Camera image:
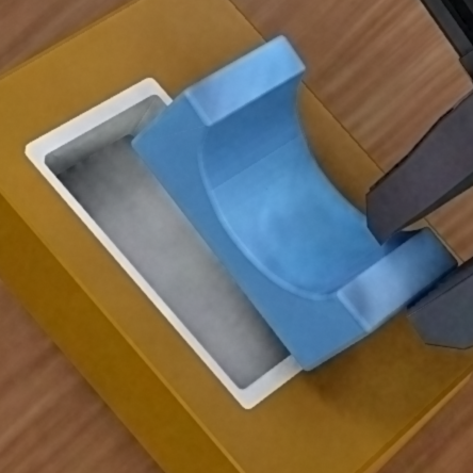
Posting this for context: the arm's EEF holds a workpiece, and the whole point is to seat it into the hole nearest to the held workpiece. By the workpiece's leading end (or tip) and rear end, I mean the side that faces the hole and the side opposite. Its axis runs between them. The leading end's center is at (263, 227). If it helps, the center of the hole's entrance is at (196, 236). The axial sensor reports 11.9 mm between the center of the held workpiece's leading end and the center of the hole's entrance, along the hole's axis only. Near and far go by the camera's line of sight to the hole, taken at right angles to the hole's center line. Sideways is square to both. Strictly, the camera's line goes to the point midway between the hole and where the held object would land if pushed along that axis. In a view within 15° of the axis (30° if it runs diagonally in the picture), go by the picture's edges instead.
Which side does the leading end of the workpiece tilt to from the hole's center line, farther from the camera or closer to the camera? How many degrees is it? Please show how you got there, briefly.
Leading end at (263, 227)
30 mm back along its center line: (325, 174)
If it were straight, that would be at (317, 161)
The difference has a component of 5.2 px closer to the camera
At about 3.82 px/mm, that's 5.2 / 3.82 = 1.4 mm
Its rear end leans asin(1.4 / 30) = 3° that way, so its leading end points farther from the camera
Answer: farther, 3°

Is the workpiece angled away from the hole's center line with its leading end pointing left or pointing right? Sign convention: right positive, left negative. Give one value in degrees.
-6

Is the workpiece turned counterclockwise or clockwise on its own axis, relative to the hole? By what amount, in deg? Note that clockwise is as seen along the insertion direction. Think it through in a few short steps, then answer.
Across its leading end, its midline runs from (175, 113) to (351, 341)
Matched to the hole, that would run from (175, 113) to (351, 341)
So it's rolled about 0°
Answer: 0°

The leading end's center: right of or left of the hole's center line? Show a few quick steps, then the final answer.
Leading end at (263, 227), hole at (196, 236)
Gap along the axis ≈ 11.9 mm
Pushed straight in, it lands at (243, 251)
Its miss has a component of 45.9 px right
Scale that way ≈ 4.49 px/mm
Offset = 45.9 / 4.49 = 10.2 mm
Answer: right
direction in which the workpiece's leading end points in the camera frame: [-0.49, 0.41, 0.77]
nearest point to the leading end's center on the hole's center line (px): (215, 211)
